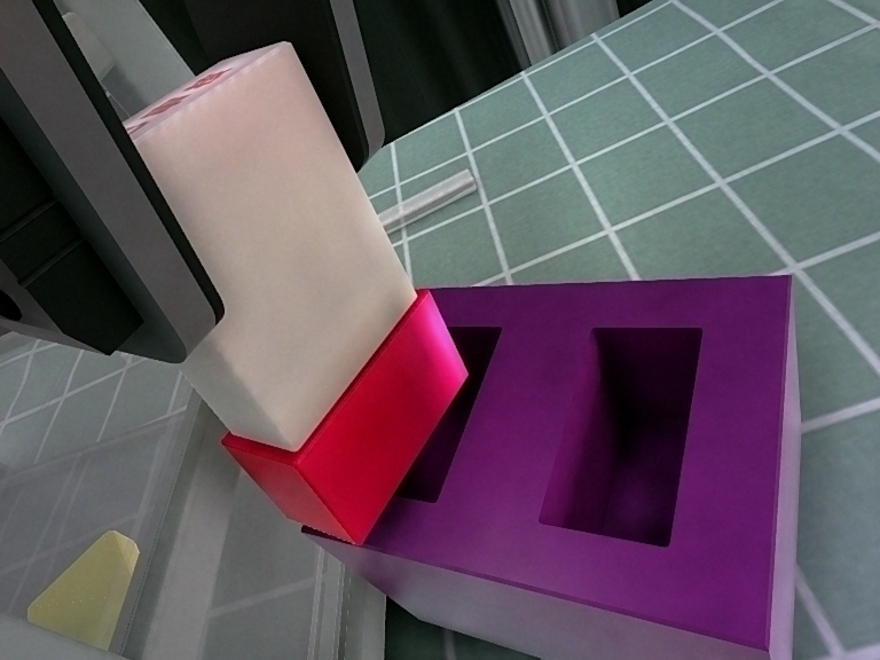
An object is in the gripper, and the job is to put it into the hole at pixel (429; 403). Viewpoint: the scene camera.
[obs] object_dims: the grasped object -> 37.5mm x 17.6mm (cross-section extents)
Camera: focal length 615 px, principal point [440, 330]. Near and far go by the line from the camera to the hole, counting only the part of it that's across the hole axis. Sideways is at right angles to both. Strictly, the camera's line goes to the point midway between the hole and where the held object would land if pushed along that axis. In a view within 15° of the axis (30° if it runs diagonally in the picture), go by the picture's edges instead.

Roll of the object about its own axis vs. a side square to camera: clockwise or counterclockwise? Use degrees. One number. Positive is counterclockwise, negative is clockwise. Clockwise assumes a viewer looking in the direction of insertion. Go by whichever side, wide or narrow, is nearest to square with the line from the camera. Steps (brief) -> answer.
Across its bottom, its midline runs from [321, 532] to [433, 369]
Square to the camera, that would run from [292, 504] to [468, 385]
So it's rolled about 32° counterclockwise
Final answer: 32
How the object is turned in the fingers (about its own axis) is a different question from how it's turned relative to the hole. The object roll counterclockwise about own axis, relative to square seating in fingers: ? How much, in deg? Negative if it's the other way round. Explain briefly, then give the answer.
Across its bottom, its midline runs from [321, 532] to [433, 369]
Square in the fingers, that would run from [330, 535] to [425, 368]
So it's rolled about 6° clockwise
Final answer: -6
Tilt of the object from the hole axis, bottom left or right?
left
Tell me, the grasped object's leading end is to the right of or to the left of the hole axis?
left
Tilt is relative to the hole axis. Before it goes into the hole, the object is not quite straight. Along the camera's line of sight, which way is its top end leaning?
Away from the camera
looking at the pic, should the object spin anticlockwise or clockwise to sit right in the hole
anticlockwise
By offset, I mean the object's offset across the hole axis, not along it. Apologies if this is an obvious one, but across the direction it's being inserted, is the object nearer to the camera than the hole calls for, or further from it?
nearer
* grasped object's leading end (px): [382, 443]
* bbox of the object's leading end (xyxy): [286, 364, 470, 548]
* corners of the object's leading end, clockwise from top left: [399, 364], [470, 374], [361, 548], [286, 519]
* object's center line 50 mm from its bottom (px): [229, 205]
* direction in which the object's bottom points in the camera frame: [0.35, 0.74, 0.58]
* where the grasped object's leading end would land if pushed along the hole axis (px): [403, 464]
